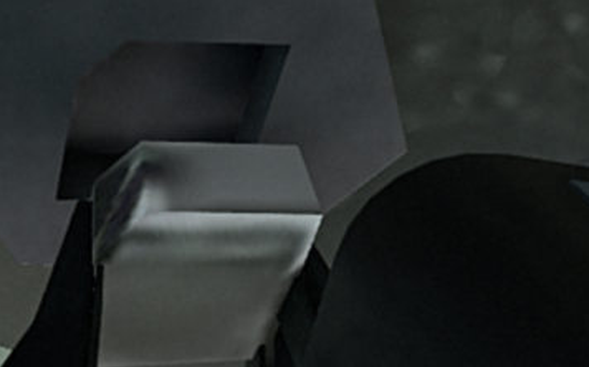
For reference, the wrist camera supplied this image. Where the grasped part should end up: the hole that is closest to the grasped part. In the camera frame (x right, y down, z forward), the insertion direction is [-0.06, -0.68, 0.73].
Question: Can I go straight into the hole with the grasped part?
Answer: No. Swing the grasped part's back end 10.7 degrees farther from the camera, pivoting on its leading end. Shift the grasped part 7 mm closer to the camera. Then push it straight in.
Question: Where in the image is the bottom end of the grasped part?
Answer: (178, 230)
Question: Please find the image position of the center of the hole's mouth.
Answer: (165, 127)
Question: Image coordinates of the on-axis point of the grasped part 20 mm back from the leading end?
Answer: (188, 306)
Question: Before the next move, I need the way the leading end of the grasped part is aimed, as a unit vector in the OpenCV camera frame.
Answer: [-0.06, -0.53, 0.84]
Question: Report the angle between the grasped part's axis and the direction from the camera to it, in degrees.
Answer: 36.5 degrees
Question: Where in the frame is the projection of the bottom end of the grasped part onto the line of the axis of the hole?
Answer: (173, 202)
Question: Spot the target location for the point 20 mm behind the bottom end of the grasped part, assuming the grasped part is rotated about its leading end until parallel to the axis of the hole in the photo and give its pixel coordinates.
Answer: (188, 322)
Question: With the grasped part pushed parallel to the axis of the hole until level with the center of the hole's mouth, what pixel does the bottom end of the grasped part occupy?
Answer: (170, 155)
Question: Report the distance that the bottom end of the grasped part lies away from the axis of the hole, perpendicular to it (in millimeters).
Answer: 7 mm
